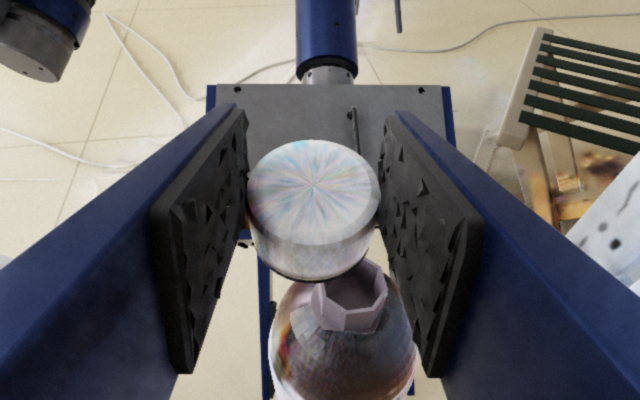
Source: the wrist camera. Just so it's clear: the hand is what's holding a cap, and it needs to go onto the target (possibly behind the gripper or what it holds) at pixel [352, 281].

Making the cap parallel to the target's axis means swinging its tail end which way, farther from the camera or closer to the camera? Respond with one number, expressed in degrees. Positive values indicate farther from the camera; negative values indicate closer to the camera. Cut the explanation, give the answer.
6

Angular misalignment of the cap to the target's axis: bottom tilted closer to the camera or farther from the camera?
Farther

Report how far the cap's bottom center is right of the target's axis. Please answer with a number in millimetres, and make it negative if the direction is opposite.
-14.5

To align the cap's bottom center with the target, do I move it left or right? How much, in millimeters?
Right, 14.5 mm

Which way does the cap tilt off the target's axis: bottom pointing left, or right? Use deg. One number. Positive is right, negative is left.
-1

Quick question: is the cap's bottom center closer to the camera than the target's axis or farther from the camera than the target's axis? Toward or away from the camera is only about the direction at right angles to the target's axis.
Closer

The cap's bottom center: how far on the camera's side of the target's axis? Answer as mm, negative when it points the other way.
12.5
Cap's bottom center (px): (312,227)
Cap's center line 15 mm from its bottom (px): (312,193)
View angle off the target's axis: 31°
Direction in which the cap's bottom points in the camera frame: [-0.03, 0.59, 0.81]
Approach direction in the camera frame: [-0.03, 0.67, 0.74]
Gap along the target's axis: 46.3 mm
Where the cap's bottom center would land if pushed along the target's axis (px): (310,307)
